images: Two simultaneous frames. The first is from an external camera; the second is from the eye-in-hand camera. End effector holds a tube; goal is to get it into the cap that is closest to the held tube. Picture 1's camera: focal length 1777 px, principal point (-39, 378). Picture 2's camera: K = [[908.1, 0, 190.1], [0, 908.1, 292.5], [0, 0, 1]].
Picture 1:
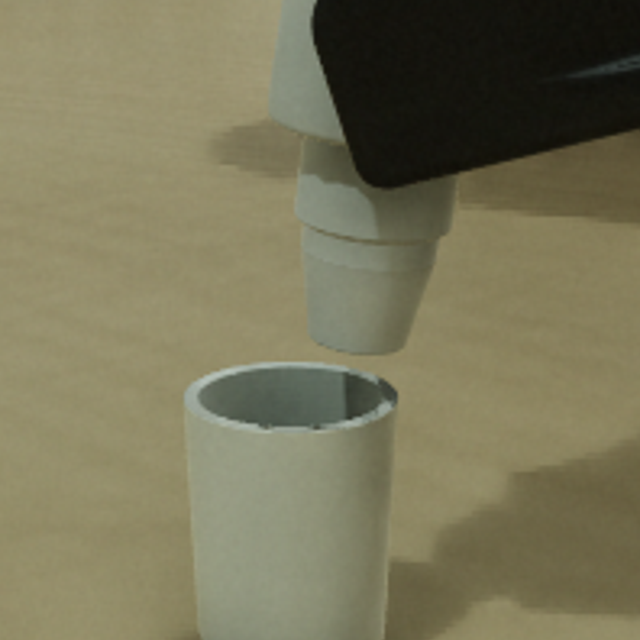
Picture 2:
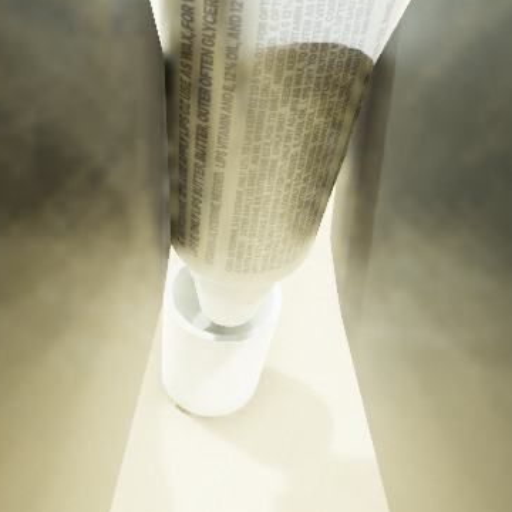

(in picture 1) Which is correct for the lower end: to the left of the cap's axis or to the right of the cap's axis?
Right
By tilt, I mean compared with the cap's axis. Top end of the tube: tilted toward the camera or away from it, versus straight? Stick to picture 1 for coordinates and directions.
Toward
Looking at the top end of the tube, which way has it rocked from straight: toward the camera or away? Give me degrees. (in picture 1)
Toward the camera, 2°
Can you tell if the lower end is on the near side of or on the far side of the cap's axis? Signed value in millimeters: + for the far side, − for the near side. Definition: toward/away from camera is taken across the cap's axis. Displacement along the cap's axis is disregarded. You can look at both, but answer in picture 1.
0.0
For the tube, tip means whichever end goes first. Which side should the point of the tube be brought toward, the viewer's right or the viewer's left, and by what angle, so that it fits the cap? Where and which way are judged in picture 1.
The viewer's right, 6°
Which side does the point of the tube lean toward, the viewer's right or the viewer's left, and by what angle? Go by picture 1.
The viewer's left, 6°
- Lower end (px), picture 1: (356, 344)
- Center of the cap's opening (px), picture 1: (289, 395)
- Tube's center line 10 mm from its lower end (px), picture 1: (374, 206)
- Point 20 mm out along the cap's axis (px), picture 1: (288, 115)
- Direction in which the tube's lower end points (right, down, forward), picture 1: [-0.04, 0.93, 0.36]
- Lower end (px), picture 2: (228, 304)
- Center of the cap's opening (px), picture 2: (223, 293)
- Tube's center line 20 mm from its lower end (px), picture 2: (246, 200)
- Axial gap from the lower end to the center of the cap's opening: 3.8 mm
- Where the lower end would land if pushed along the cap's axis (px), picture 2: (224, 322)
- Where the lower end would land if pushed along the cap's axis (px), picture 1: (355, 395)
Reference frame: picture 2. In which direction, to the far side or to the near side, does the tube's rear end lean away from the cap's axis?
Near side
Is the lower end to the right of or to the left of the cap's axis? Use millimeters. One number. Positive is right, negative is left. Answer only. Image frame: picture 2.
0.8
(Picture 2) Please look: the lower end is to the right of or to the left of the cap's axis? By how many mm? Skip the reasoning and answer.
0.8 mm right
